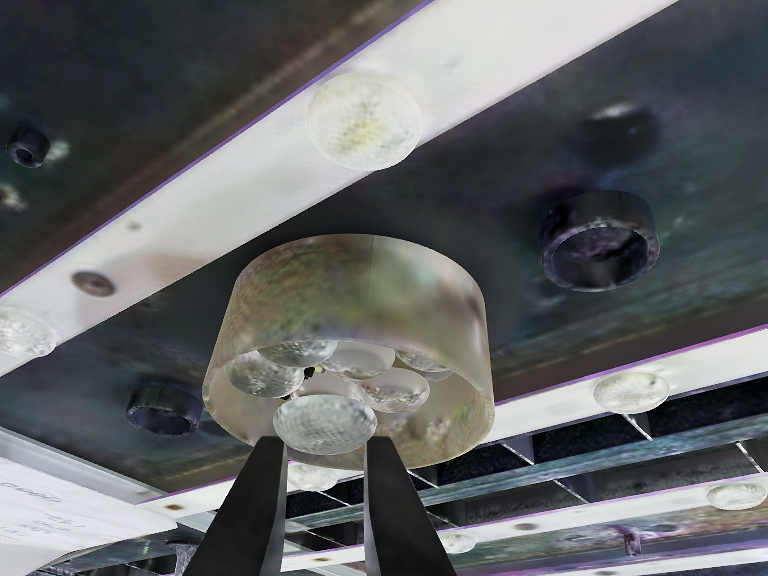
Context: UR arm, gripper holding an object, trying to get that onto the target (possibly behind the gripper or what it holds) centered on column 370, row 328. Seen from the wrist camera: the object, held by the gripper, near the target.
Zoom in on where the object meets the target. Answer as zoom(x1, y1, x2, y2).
zoom(220, 270, 480, 530)
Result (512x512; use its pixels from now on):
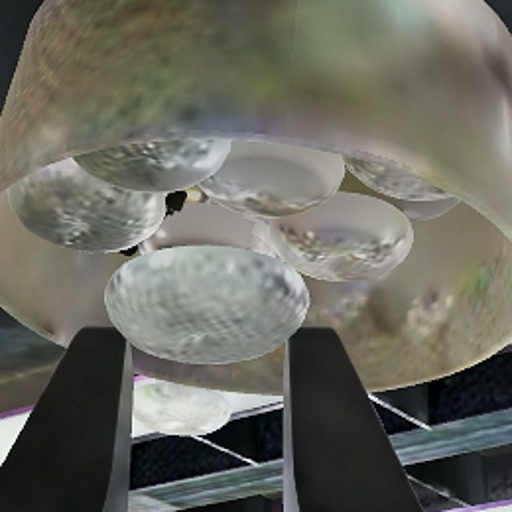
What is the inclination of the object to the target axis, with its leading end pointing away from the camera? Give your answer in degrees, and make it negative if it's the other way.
0
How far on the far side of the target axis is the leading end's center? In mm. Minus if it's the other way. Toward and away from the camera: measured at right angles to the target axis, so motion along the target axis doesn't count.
-4.6
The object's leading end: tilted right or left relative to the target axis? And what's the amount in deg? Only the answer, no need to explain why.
left, 5°
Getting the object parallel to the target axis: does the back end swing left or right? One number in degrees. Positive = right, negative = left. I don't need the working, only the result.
-5
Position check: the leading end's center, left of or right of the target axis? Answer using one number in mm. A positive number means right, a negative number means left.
-5.6
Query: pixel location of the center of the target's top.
(295, 115)
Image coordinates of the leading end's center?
(207, 290)
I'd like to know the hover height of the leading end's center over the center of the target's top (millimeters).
19.9 mm
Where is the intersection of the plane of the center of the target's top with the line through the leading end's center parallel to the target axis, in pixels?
(235, 79)
